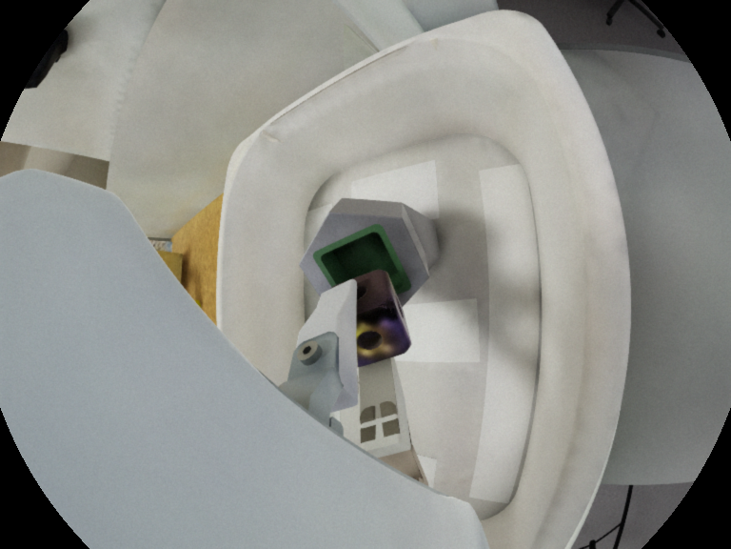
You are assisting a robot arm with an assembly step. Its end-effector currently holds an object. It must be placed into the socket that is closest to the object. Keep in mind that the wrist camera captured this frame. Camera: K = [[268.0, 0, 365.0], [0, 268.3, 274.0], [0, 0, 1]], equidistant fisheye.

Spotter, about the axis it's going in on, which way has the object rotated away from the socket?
Clockwise
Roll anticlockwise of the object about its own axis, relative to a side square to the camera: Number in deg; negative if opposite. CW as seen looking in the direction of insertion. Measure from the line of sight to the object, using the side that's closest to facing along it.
18
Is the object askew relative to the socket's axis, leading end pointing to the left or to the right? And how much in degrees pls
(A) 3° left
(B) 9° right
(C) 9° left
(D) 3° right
C
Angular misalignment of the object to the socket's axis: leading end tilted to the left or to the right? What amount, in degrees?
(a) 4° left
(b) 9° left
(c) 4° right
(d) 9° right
b
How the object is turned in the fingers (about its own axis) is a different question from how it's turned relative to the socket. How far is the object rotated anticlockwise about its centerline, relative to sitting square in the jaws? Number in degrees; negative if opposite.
-5
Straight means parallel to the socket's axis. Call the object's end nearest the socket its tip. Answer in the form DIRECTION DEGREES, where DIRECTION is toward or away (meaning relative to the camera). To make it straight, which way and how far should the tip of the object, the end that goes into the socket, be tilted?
toward 2
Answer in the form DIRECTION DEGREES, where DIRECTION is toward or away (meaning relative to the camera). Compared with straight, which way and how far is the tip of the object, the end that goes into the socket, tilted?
away 2
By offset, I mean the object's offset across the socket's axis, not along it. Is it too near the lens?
No
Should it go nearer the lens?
Yes
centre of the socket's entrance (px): [362, 271]
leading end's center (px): [366, 299]
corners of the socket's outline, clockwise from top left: [318, 256], [377, 230], [405, 285], [349, 305]
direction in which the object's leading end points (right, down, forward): [-0.04, -0.49, 0.87]
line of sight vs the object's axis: 35°
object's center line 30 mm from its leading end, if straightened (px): [359, 334]
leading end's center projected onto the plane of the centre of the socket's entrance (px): [368, 290]
